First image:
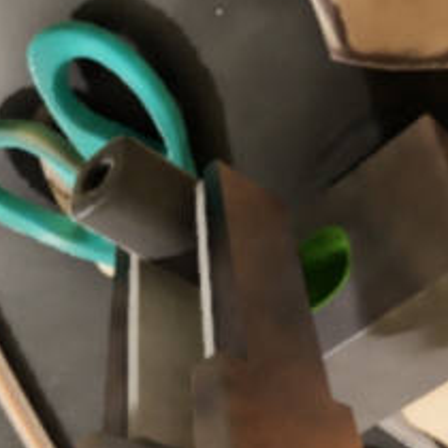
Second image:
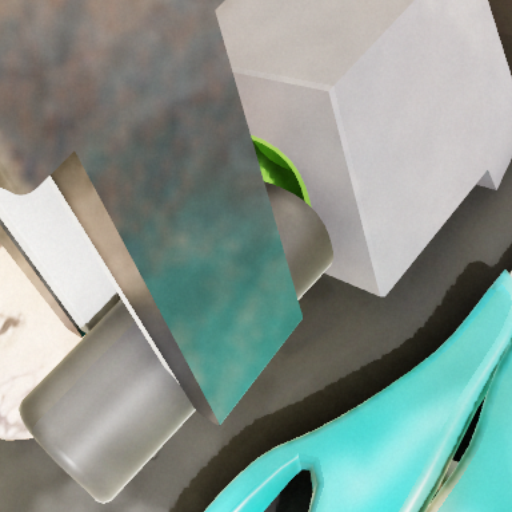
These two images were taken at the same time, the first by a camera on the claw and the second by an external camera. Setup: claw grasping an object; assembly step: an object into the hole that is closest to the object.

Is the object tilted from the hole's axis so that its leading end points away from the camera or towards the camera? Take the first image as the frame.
Away
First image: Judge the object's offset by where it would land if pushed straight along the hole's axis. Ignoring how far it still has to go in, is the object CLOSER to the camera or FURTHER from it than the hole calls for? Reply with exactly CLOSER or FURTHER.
FURTHER
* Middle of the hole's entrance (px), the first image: (311, 272)
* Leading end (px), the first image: (270, 275)
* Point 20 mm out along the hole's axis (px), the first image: (247, 232)
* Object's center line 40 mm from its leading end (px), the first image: (132, 194)
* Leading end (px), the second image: (283, 220)
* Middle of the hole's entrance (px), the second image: (252, 177)
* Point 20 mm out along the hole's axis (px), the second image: (172, 262)
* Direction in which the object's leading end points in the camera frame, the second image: [0.69, -0.66, 0.29]
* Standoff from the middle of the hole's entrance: 0.38 cm
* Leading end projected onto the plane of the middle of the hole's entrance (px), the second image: (298, 203)
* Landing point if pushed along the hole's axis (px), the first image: (282, 282)
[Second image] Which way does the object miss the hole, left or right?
right
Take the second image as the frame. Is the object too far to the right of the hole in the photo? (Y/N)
Y
